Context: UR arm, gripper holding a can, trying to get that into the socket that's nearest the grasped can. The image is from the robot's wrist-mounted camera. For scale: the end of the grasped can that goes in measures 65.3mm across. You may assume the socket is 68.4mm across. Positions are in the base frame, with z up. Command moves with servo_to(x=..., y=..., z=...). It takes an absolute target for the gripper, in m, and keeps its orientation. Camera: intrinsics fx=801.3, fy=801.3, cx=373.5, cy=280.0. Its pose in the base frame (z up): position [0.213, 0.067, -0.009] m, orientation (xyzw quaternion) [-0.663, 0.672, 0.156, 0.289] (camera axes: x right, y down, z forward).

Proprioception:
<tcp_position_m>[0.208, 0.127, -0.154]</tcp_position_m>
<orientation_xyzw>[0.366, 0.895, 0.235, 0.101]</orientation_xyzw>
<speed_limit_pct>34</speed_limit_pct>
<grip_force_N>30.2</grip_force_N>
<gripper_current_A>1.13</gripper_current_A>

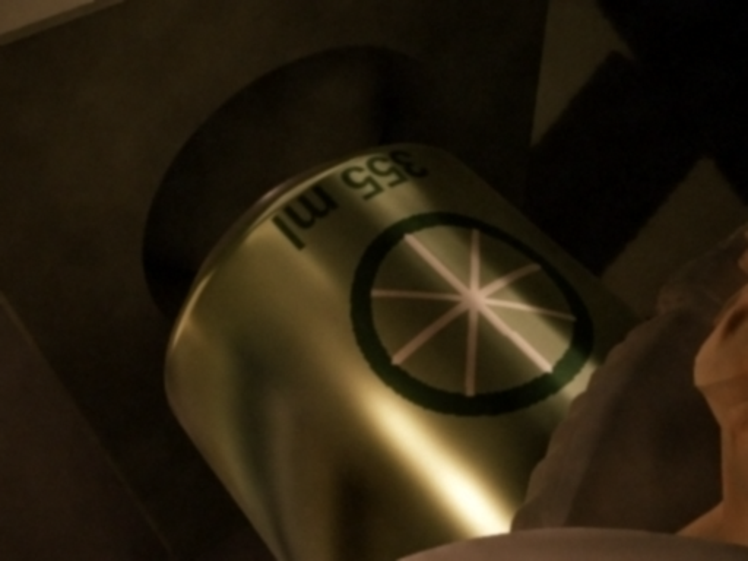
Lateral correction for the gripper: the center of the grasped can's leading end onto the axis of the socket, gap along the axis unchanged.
servo_to(x=0.213, y=0.123, z=-0.161)
